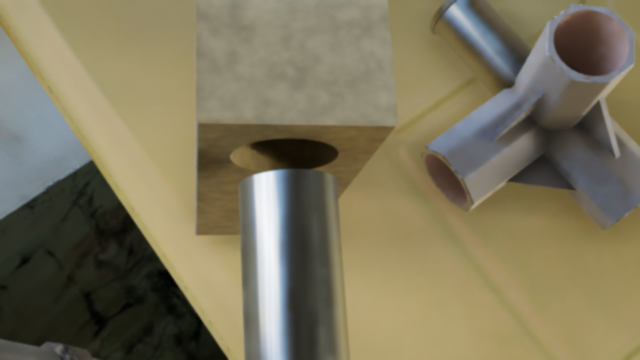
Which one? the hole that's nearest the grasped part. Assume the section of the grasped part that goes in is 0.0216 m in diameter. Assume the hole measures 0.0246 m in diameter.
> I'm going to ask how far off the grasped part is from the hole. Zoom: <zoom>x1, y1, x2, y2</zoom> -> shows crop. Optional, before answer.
<zoom>130, 50, 440, 360</zoom>
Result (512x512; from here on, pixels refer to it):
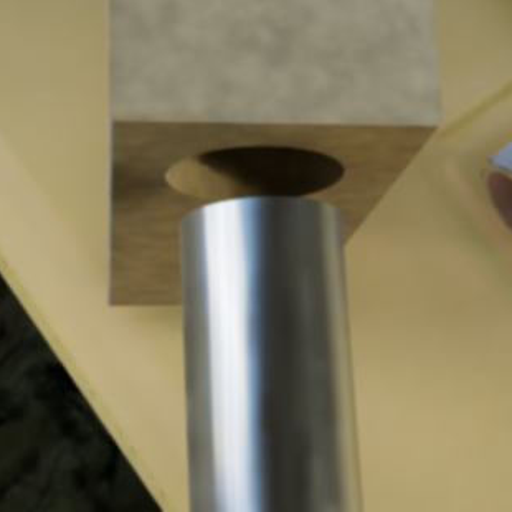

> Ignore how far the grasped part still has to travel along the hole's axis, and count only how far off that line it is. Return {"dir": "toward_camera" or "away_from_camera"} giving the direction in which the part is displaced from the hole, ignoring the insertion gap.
{"dir": "toward_camera"}

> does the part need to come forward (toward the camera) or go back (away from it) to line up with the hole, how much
back, 3.7 mm

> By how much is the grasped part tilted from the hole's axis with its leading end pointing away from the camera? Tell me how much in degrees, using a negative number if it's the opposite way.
0

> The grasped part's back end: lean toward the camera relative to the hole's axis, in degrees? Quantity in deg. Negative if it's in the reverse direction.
0

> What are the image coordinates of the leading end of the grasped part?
(260, 218)

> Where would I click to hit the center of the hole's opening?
(255, 175)

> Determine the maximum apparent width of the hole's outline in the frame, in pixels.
178 px

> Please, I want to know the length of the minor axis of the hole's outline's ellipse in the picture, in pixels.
55 px

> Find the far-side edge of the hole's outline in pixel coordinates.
(256, 201)

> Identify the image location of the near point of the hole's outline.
(254, 146)

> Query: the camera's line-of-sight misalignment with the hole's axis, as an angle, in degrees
72°

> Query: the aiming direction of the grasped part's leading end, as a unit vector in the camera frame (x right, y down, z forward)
[-0.07, -0.96, 0.27]

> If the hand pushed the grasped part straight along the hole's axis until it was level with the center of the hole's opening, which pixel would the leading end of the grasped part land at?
(258, 167)
